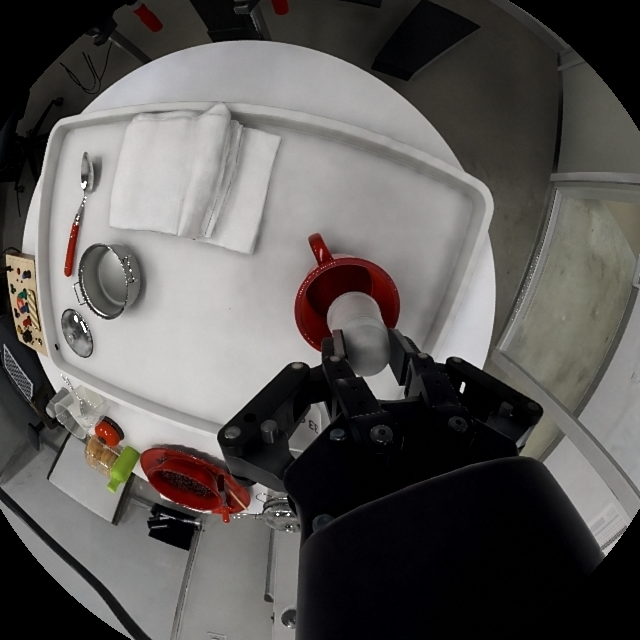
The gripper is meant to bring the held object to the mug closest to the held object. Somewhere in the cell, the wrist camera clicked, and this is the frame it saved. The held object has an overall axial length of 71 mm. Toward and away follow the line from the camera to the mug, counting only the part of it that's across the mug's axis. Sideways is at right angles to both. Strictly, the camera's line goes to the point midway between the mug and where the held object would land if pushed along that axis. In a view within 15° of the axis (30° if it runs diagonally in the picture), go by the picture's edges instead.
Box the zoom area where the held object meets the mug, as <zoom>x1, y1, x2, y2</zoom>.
<zoom>250, 200, 450, 400</zoom>
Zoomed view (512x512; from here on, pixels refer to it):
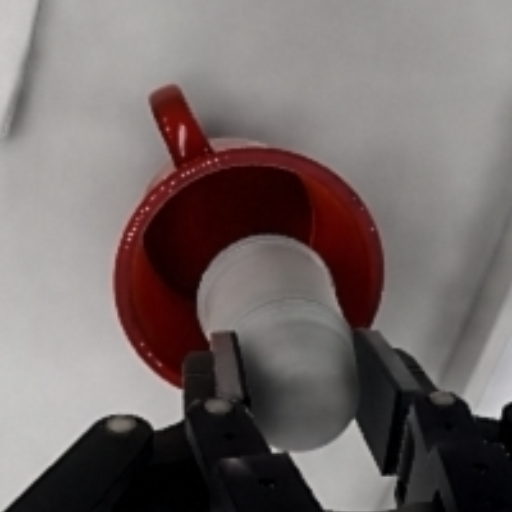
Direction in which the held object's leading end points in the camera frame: [-0.02, -0.36, 0.93]
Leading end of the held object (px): (266, 301)
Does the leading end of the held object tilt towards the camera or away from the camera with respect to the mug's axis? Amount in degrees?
0.7° away
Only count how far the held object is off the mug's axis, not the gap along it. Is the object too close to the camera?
No.
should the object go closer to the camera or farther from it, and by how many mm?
closer to the camera, 5 mm
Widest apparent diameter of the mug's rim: 247 px
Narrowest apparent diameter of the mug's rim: 229 px
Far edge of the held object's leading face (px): (288, 358)
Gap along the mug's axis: 2 mm
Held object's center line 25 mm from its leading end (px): (278, 331)
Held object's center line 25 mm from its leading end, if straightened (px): (278, 331)
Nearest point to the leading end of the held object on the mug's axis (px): (255, 289)
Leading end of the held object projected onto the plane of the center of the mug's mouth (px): (265, 298)
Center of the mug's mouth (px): (254, 286)
